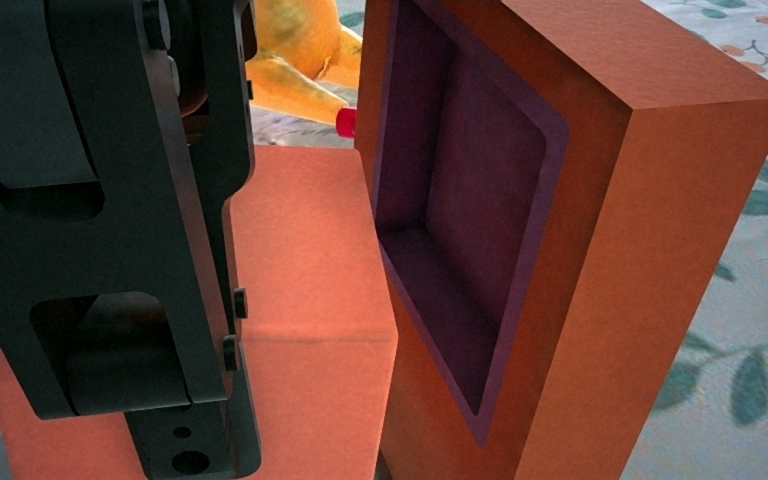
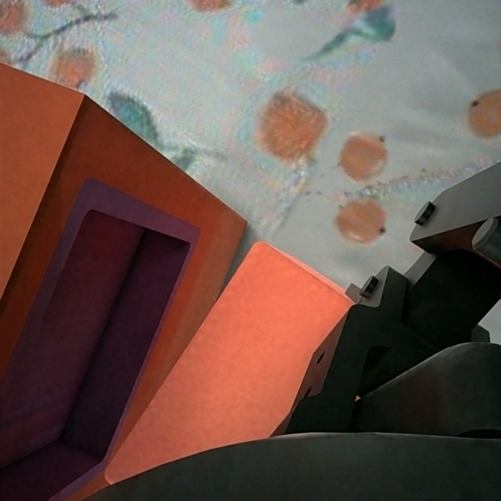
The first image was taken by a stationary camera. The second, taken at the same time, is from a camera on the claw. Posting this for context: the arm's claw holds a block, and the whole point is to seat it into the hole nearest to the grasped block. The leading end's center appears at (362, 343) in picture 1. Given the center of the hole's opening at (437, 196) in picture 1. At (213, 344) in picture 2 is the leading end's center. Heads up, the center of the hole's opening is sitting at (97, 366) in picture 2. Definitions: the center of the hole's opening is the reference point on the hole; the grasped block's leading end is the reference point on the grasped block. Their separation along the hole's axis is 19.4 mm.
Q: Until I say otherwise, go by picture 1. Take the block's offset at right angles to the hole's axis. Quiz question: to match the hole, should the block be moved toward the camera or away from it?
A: Toward it
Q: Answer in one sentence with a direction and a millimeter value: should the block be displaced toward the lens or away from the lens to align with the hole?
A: It should be displaced 13.3 mm toward the lens.
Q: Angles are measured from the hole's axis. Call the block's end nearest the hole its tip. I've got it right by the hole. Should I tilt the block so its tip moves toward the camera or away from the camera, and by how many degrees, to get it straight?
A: Tip away from the camera, 8°
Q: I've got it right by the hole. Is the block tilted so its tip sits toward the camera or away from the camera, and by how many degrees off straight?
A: Tip toward the camera, 8°
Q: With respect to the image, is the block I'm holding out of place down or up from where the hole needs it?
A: down
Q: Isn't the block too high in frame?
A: No
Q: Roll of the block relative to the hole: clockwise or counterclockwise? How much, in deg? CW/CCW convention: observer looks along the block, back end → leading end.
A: counterclockwise, 1°
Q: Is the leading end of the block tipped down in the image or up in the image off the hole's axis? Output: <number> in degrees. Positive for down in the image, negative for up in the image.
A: 9
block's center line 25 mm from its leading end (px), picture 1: (258, 343)
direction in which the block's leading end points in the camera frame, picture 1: [0.99, 0.02, 0.17]
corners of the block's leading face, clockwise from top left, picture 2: (255, 237), (291, 254), (185, 413), (98, 476)
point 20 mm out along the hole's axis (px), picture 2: (167, 399)
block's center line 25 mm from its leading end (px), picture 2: (280, 393)
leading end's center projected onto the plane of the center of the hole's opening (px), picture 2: (157, 319)
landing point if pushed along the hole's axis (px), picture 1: (436, 330)
